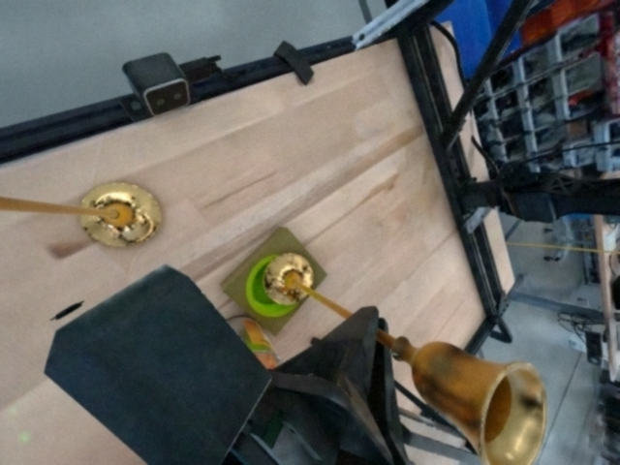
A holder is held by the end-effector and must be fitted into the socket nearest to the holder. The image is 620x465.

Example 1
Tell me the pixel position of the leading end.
x=288, y=278
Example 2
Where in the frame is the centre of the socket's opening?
x=278, y=285
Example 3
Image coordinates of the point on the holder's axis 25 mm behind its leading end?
x=294, y=281
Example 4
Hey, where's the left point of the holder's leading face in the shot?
x=262, y=281
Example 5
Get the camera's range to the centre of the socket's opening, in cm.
29.4 cm
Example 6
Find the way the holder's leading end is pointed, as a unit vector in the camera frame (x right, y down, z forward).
[-0.36, 0.03, 0.93]
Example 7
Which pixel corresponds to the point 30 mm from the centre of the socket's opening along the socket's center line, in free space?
x=286, y=292
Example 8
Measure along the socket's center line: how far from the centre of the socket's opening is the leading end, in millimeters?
Can't tell exactly at this size: probably 0 to 27 mm. A closer look would help.
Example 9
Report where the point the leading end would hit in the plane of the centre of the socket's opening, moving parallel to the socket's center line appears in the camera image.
x=287, y=277
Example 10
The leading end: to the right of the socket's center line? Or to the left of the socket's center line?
right
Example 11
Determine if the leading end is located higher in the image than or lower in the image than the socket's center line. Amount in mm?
9 mm higher
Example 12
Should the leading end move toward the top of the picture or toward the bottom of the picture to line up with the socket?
down
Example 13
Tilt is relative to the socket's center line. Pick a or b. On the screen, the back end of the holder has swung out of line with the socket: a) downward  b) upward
b
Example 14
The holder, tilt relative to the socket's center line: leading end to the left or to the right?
right
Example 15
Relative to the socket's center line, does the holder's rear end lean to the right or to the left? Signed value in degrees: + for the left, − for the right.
5.8
